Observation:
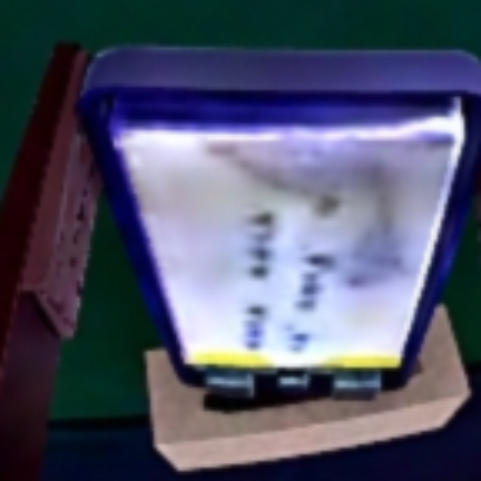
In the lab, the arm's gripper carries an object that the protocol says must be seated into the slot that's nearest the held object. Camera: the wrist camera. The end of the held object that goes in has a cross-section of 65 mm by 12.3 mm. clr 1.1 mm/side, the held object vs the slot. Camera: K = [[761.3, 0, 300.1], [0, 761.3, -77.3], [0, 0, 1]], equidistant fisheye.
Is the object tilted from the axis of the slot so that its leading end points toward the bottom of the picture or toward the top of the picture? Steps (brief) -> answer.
Leading end at (293, 381)
50 mm back along its center line: (291, 316)
If it were straight, that would be at (293, 330)
The difference has a component of 14.1 px toward the top of the picture
At about 3.81 px/mm, that's 14.1 / 3.81 = 3.7 mm
Its tail end leans asin(3.7 / 50) = 4° that way, so its leading end points toward the bottom of the picture
=> down

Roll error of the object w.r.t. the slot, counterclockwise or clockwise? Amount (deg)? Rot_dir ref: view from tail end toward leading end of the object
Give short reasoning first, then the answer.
Across its leading end, its midline runs from (193, 377) to (393, 381)
Matched to the slot, that would run from (193, 394) to (390, 364)
So it's rolled about 11° clockwise
=> 11° clockwise
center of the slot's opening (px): (308, 378)
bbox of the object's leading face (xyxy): [191, 360, 394, 399]
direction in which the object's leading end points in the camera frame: [0.00, 0.80, 0.60]
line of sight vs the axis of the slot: 15°

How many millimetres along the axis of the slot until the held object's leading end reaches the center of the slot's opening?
Can't tell exactly when looking along the axis: about 0 to 8 mm. A look from the side would settle it.
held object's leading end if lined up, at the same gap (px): (308, 378)
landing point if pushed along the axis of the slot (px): (293, 382)
